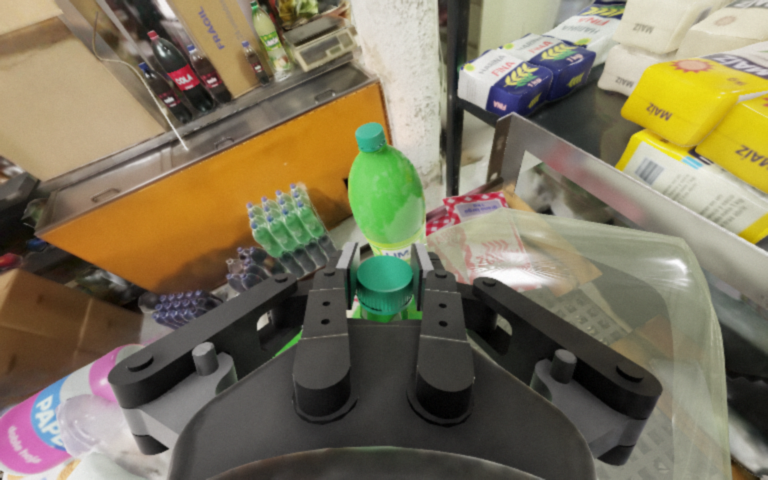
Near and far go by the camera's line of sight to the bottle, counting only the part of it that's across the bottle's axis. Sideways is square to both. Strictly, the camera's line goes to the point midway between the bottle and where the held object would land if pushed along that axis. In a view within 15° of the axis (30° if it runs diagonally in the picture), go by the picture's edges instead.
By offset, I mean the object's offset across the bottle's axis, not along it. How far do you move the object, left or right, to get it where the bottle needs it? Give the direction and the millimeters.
6.7 mm left
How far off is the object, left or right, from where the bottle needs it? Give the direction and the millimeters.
6.7 mm right
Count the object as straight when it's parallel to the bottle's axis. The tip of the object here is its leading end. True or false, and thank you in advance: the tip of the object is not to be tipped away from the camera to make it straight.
False
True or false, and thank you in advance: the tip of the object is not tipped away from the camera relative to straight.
True
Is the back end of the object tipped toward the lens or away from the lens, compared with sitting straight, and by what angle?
Away from the lens, 13°
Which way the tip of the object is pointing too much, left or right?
It points too much to the left.
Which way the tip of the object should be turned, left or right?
It should be turned to the right.
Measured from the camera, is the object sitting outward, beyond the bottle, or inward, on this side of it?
Inward
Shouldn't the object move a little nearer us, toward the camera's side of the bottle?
No
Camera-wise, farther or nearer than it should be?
Nearer
